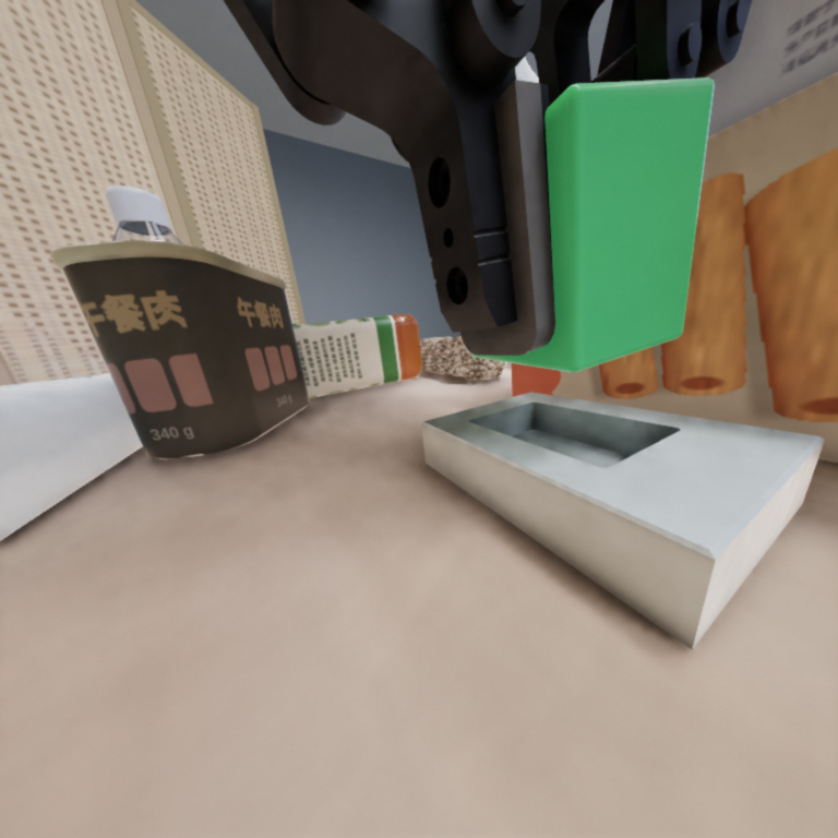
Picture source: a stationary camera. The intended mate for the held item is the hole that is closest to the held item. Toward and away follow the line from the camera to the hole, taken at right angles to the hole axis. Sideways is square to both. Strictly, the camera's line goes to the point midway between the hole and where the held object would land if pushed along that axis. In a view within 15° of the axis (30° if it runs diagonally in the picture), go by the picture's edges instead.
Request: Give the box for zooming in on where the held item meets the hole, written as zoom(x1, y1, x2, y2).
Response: zoom(350, 110, 830, 590)
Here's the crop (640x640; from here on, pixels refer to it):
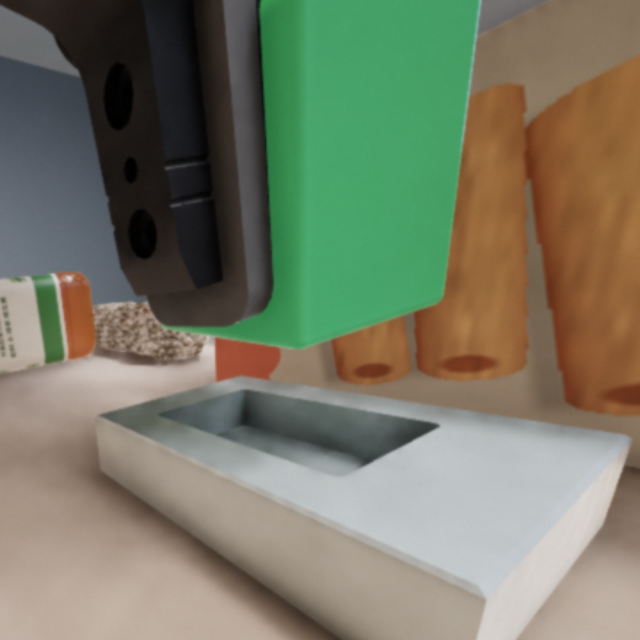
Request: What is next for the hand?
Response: Tilt the held item's upper end 3.6 degrees right and 6.4 degrees away from the camera, pivoting on its leading end. Twist it 10.1 degrees counterclockwise, as seen from its upper end. Move the held item 1.3 mm right and 3.2 mm toward the camera. Then slide it straight in.
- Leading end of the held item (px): [274, 319]
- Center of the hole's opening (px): [277, 418]
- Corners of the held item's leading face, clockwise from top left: [159, 330], [259, 301], [446, 303], [301, 353]
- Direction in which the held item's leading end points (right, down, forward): [0.21, 0.91, 0.36]
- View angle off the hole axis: 70.8 degrees
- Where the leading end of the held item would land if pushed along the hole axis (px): [270, 413]
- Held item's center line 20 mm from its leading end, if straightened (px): [278, 203]
